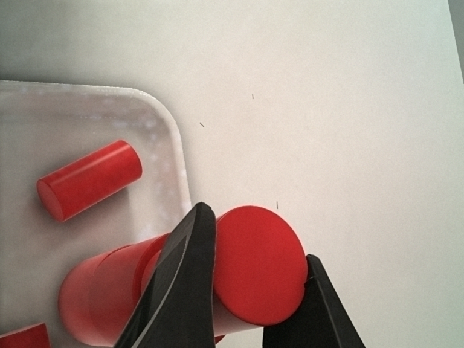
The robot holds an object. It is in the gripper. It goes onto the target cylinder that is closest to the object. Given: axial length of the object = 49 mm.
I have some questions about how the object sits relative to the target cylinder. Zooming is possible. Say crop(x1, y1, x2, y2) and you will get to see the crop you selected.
crop(80, 98, 330, 348)
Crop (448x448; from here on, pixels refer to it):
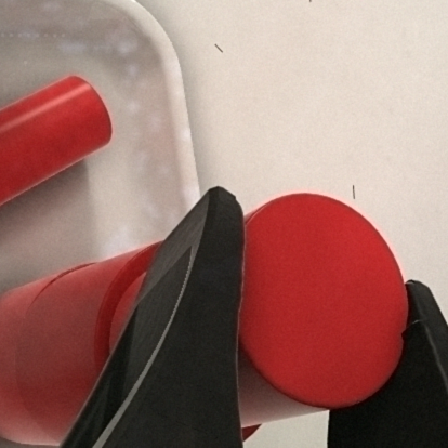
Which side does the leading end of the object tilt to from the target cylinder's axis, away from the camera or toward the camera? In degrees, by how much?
Away, 1°
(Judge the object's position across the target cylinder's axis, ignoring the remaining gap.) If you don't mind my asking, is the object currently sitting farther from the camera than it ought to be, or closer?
closer
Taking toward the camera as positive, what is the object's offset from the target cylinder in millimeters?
3.1 mm
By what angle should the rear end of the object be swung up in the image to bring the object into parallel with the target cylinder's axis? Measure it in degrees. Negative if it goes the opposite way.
-6
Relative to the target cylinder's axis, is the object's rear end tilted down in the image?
No
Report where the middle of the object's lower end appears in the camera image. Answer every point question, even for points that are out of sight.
[190, 345]
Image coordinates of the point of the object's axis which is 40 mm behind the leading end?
[294, 306]
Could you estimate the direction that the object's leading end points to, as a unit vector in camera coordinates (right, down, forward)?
[-0.50, 0.34, 0.79]
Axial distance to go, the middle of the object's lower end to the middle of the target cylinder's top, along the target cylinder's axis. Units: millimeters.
2.5 mm
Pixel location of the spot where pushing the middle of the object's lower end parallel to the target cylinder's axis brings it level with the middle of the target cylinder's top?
[184, 346]
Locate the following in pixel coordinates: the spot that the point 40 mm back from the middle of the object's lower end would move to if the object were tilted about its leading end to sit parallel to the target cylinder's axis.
[303, 330]
